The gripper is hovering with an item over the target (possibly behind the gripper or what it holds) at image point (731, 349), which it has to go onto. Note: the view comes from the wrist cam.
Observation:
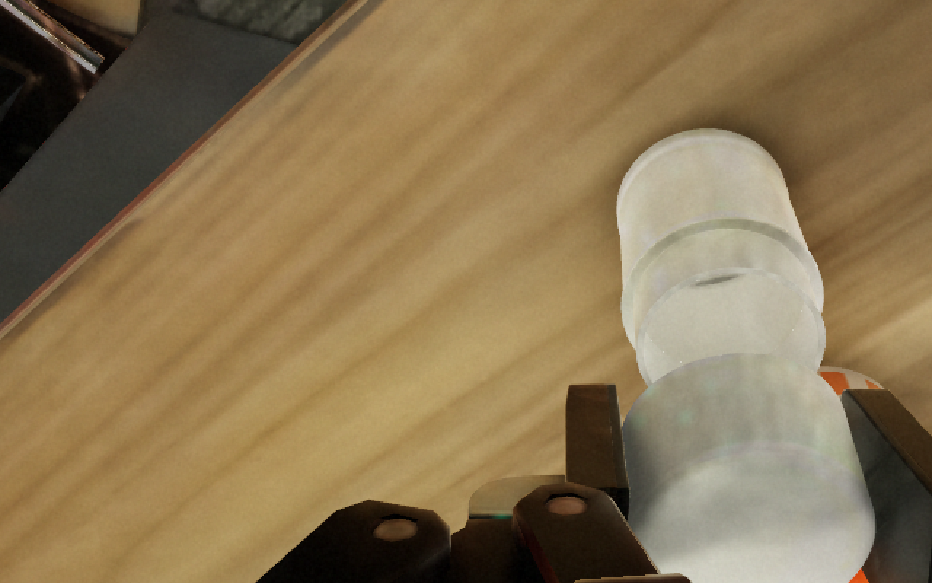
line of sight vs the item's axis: 45°
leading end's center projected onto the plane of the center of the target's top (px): (717,363)
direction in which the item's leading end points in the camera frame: [0.00, -0.58, 0.81]
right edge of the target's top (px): (827,330)
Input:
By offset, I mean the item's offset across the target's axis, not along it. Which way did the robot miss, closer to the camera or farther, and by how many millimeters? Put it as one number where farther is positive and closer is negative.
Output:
+2.3 mm
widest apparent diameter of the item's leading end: 228 px
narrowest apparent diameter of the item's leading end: 162 px
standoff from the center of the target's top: 18.1 mm
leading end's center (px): (732,439)
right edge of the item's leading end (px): (846,418)
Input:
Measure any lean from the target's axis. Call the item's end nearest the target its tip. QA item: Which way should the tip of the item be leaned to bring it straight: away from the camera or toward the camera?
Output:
The tip should be leaned 4° away from the camera.
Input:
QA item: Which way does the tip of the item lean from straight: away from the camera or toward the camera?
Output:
The tip leans 4° toward the camera.
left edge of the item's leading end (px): (621,459)
